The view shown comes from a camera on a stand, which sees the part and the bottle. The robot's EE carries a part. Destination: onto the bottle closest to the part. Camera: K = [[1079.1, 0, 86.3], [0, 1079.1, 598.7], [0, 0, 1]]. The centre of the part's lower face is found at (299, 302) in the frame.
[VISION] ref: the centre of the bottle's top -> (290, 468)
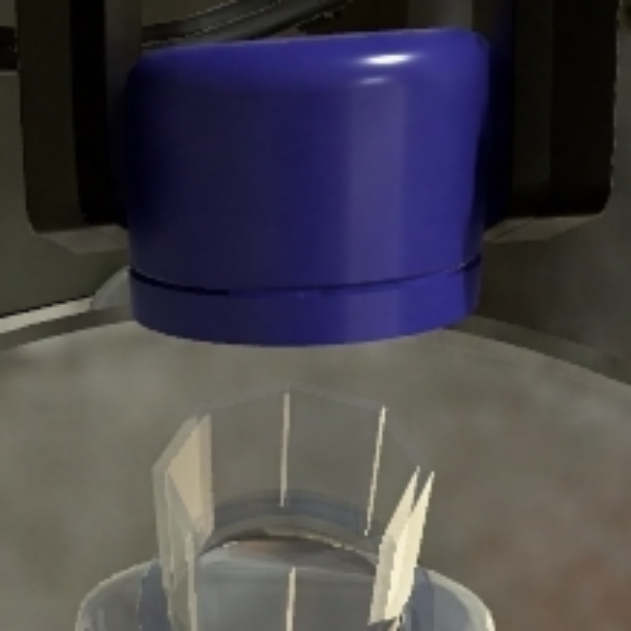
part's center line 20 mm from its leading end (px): (305, 64)
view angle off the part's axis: 77°
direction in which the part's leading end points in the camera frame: [0.07, 0.88, 0.46]
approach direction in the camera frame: [0.11, 0.64, 0.76]
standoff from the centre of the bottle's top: 11.0 mm
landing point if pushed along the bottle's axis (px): (295, 394)
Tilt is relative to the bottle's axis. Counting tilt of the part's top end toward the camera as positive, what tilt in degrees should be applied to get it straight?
23°
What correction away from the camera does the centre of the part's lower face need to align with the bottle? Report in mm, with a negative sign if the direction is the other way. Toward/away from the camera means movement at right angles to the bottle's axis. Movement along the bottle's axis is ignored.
-10.9
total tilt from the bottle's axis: 23°
